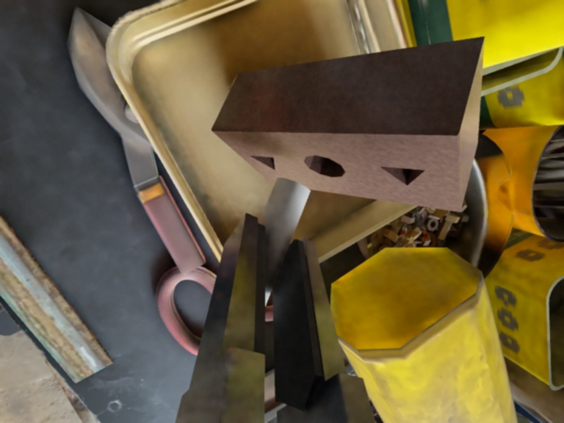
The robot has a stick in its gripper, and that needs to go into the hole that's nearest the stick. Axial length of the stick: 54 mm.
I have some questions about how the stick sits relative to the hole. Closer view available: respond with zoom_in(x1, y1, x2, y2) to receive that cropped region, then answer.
zoom_in(240, 120, 450, 330)
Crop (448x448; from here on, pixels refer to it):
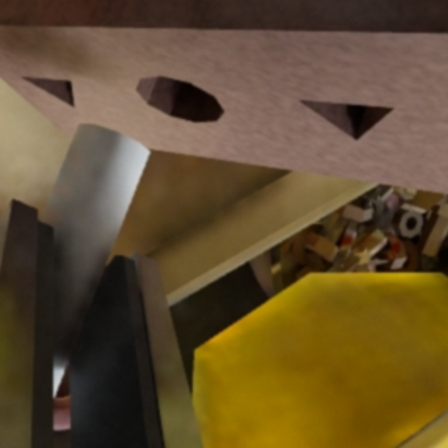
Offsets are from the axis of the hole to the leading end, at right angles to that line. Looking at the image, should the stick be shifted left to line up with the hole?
No
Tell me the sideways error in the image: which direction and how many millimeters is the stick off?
Left, 8 mm
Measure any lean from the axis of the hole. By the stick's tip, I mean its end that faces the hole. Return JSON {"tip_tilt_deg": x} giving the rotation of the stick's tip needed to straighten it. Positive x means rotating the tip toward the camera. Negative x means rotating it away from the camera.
{"tip_tilt_deg": -5}
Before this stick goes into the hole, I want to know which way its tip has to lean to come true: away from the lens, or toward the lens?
Away from the lens
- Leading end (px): (113, 140)
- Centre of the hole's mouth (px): (179, 100)
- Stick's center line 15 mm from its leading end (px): (78, 228)
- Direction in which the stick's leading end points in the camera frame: [0.37, -0.92, 0.13]
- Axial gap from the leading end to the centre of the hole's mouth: 11 mm
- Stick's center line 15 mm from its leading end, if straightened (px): (79, 228)
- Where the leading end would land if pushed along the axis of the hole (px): (136, 81)
